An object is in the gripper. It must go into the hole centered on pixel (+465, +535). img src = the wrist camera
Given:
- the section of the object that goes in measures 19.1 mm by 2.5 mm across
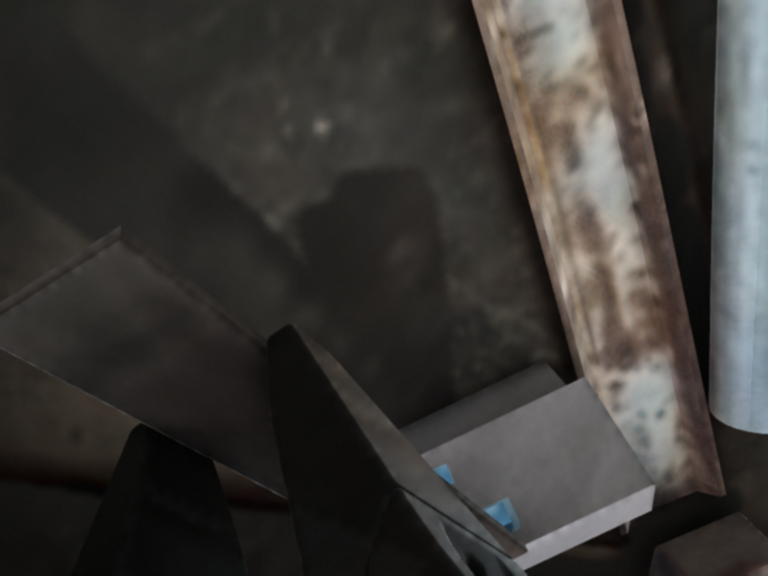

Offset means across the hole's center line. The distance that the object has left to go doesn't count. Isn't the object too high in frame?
No
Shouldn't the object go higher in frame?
Yes
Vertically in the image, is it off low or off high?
Low
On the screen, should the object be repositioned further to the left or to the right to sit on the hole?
It should be repositioned further to the left.
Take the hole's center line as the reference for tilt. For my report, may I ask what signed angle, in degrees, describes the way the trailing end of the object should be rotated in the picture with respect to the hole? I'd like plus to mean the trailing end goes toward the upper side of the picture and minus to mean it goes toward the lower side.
-5°
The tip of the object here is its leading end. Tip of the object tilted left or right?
Right
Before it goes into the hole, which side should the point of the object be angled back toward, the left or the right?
It should be angled back toward the left.
